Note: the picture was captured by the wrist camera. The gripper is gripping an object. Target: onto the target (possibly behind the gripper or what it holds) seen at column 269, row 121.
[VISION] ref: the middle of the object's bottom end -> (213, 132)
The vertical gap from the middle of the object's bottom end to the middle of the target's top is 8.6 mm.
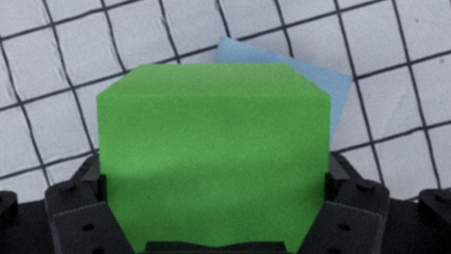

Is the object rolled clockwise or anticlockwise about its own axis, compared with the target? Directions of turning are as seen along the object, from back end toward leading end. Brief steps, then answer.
Across its leading end, its midline runs from (142, 132) to (285, 131)
Matched to the target, that would run from (144, 111) to (281, 153)
So it's rolled about 18° anticlockwise
Final answer: Anticlockwise

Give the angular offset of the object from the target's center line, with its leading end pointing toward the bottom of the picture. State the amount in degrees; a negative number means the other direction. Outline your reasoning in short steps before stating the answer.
Leading end at (213, 132)
50 mm back along its center line: (213, 175)
If it were straight, that would be at (215, 168)
The difference has a component of 6.9 px toward the bottom of the picture
At about 2.64 px/mm, that's 6.9 / 2.64 = 2.6 mm
Its back end leans asin(2.6 / 50) = 3° that way, so its leading end points toward the top of the picture
Final answer: -3

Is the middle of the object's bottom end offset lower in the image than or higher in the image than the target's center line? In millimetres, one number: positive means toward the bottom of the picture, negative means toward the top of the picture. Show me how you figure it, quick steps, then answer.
Leading end at (213, 132), target at (269, 121)
Gap along the axis ≈ 8.6 mm
Pushed straight on, it lands at (213, 128)
Its miss has a component of 7.0 px toward the bottom of the picture
Scale that way ≈ 1.89 px/mm
Offset = 7.0 / 1.89 = 3.7 mm
Final answer: 3.7

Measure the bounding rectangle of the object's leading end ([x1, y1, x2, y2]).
[139, 61, 286, 198]

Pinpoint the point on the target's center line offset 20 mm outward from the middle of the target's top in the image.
(276, 131)

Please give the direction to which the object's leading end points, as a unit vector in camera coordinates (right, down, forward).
[0.03, -0.13, 0.99]

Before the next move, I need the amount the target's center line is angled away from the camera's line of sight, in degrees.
16

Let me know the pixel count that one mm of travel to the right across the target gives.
1.9
